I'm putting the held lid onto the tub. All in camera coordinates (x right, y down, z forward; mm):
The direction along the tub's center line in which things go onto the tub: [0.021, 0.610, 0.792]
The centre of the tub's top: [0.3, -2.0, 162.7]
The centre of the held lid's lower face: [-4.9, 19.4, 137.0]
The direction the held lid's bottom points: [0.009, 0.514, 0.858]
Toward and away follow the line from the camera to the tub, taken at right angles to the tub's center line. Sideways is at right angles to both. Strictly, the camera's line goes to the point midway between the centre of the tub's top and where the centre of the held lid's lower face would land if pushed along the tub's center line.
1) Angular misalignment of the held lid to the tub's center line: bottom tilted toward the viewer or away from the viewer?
Away

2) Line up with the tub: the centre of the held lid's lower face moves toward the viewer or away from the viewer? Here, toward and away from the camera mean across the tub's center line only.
Away

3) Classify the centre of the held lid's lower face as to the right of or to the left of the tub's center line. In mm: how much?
Left, 6.9 mm
